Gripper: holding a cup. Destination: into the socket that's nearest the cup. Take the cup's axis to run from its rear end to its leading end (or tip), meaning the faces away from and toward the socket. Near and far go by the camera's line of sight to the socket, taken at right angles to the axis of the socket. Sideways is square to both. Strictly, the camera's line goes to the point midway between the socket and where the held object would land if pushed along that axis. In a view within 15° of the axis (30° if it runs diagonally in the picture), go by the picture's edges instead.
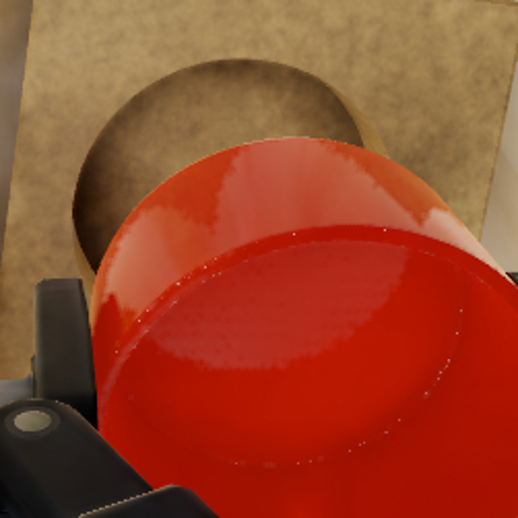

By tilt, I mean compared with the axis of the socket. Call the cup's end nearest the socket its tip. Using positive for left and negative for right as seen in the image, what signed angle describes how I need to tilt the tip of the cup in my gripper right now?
5°
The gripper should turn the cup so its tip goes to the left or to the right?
So the tip goes to the left.
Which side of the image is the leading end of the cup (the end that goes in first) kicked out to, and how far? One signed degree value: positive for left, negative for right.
-5°
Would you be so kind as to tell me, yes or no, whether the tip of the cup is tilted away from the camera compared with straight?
No
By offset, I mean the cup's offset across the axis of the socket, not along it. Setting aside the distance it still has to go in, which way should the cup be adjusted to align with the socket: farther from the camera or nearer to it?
Nearer
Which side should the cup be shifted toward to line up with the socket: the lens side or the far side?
the lens side
